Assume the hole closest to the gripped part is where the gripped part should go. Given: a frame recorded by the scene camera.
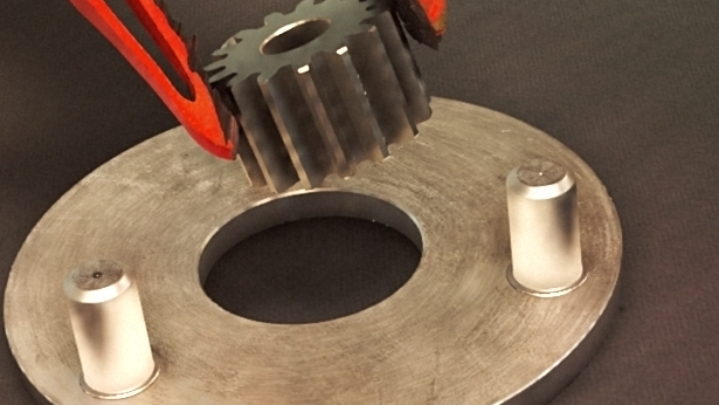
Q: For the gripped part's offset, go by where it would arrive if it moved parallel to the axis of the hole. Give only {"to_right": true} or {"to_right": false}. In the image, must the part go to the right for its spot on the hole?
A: {"to_right": false}
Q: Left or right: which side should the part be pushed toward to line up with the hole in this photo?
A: left
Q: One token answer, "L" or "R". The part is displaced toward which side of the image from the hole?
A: R
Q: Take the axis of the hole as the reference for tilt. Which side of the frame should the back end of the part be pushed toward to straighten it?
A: Right
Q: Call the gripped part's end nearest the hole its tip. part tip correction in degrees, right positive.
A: -14
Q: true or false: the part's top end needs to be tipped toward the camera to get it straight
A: true
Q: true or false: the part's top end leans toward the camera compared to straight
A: false
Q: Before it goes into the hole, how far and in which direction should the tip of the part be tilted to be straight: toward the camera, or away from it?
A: 10° away from the camera
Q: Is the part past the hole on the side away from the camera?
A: No
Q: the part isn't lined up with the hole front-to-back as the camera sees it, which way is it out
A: forward, toward the camera
